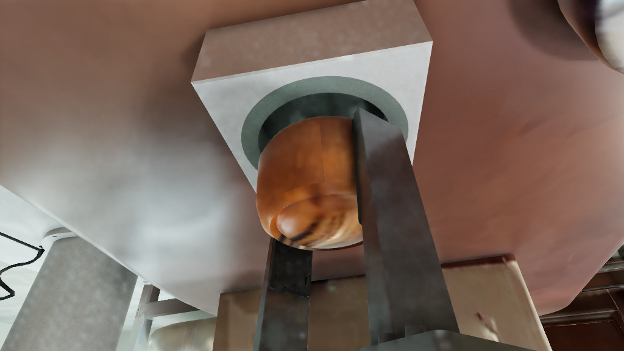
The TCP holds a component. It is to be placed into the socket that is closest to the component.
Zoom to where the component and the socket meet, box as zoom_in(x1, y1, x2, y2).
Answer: zoom_in(220, 20, 480, 280)
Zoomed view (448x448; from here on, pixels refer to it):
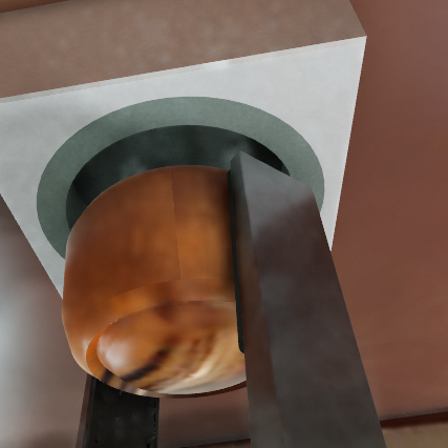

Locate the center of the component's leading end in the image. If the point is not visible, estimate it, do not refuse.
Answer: (179, 242)

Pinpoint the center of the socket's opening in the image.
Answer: (180, 216)

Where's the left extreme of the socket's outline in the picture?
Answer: (68, 225)

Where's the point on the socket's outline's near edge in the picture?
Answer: (173, 125)

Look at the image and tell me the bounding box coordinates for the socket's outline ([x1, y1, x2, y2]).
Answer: [66, 125, 295, 280]

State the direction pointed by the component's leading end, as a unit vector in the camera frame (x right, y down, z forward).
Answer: [-0.05, -0.80, 0.59]

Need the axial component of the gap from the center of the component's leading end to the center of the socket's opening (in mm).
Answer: 5.6 mm

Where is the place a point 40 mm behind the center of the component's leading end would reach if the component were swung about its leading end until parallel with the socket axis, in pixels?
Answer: (189, 362)

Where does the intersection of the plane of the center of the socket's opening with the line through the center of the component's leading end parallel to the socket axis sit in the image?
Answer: (178, 227)

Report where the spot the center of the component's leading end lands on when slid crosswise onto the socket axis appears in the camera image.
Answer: (181, 230)

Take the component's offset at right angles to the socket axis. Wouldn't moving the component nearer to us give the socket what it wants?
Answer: Yes

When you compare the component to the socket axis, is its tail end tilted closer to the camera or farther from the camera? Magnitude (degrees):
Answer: 0°
